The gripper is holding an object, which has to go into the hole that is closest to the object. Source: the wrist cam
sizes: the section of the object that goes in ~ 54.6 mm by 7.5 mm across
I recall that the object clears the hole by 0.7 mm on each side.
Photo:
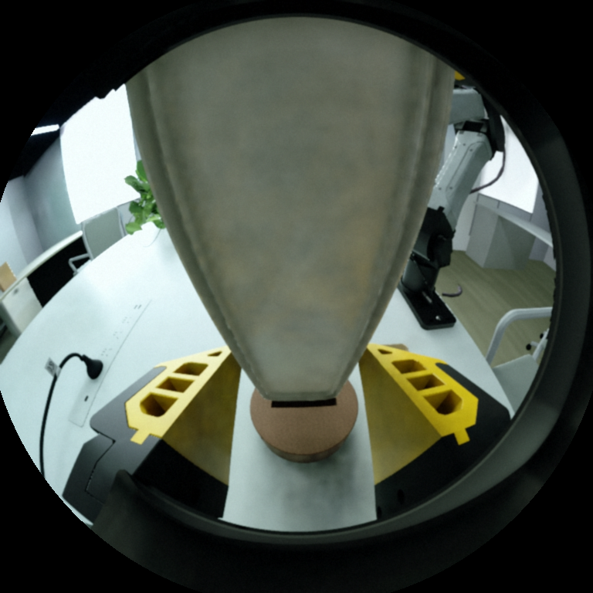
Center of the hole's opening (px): (303, 402)
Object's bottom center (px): (300, 396)
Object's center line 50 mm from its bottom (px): (300, 376)
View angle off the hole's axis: 25°
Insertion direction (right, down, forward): [0.04, 0.81, 0.59]
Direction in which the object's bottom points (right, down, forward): [0.02, 0.64, 0.76]
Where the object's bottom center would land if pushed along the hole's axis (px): (301, 406)
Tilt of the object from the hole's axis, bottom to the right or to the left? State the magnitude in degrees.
Left, 1°
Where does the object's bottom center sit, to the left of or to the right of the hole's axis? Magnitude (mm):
Left, 3 mm
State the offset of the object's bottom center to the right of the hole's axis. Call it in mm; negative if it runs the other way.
-3
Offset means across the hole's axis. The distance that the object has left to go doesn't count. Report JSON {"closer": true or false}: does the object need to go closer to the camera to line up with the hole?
{"closer": false}
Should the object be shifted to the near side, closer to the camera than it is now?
No
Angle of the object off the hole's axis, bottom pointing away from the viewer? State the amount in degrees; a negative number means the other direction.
14
